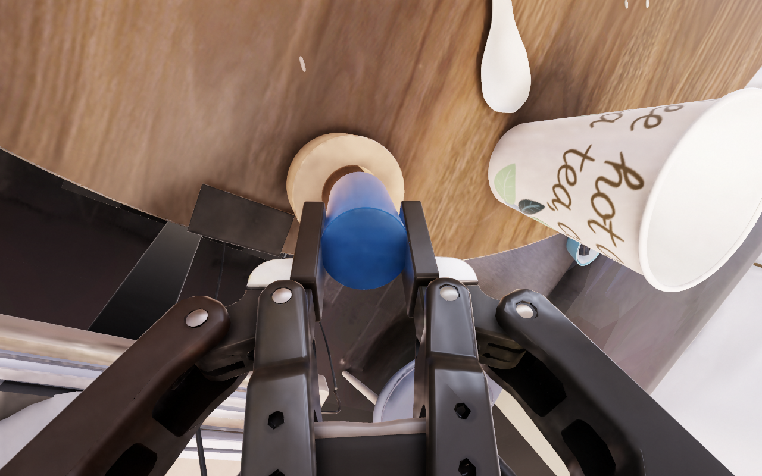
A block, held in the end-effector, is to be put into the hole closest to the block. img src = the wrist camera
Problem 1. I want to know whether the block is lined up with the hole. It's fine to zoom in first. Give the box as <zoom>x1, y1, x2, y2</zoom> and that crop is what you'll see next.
<zoom>280, 100, 520, 340</zoom>
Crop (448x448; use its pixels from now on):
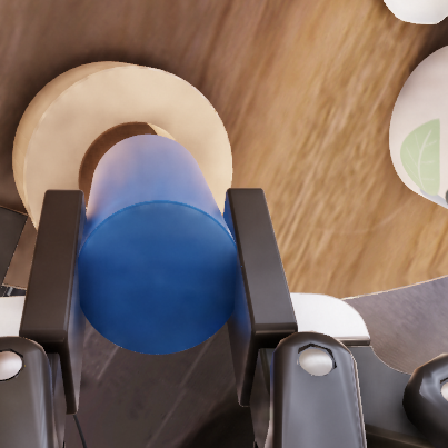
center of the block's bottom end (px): [148, 189]
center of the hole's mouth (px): [134, 179]
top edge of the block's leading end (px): [147, 133]
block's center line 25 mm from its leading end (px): [152, 219]
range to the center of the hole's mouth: 17.5 cm
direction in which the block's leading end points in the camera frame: [-0.10, -0.37, 0.92]
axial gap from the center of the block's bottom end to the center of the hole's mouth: 12 mm
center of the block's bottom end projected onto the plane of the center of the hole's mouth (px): [135, 179]

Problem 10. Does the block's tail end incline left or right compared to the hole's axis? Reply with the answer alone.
left

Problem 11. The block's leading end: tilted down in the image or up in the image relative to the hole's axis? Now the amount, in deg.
2 degrees up
